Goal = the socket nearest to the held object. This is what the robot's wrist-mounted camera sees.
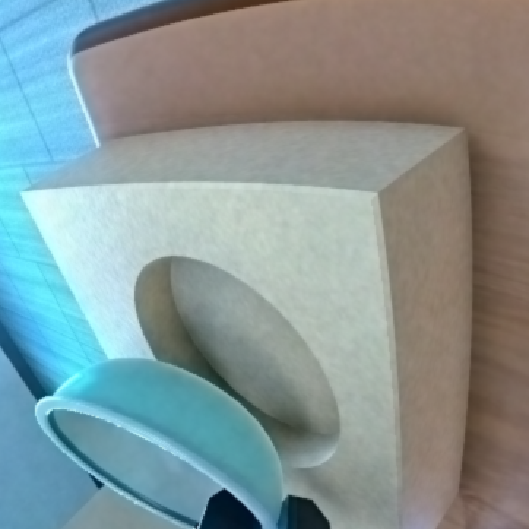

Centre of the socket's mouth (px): (227, 370)
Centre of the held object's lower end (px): (193, 409)
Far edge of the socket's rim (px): (192, 405)
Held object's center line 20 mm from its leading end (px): (158, 471)
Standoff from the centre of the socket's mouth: 8.6 mm
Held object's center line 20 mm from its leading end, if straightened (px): (142, 459)
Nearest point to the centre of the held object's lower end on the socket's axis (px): (205, 392)
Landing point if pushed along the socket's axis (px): (213, 390)

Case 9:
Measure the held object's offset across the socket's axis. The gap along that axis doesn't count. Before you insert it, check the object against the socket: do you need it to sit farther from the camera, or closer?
Closer

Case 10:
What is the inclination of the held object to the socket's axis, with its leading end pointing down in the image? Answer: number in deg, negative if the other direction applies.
-15

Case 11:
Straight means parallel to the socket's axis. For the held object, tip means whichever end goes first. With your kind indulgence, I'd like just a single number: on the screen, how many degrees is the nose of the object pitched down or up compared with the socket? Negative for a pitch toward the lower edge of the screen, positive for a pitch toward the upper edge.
+15°

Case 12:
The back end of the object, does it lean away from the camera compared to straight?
No

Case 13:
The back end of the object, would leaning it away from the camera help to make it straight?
Yes
